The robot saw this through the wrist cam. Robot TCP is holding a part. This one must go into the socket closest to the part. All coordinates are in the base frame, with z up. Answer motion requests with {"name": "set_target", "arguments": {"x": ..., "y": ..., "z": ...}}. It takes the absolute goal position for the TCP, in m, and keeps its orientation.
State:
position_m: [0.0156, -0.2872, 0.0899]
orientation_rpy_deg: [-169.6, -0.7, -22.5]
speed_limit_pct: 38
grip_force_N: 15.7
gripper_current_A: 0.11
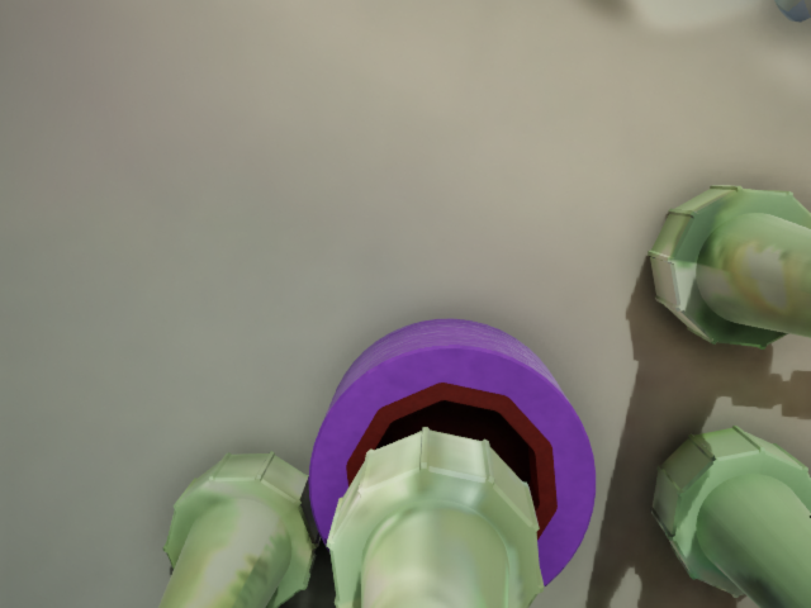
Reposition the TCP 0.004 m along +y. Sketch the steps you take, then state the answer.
Now at [0.0156, -0.2872, 0.0899]
Move by [0.0000, 0.0040, 0.0000]
x: 0.0156 + 0.0000 = 0.0156
y: -0.2872 + 0.0040 = -0.2832
z: 0.0899 + 0.0000 = 0.0899
=> {"name": "set_target", "arguments": {"x": 0.0156, "y": -0.2832, "z": 0.0899}}
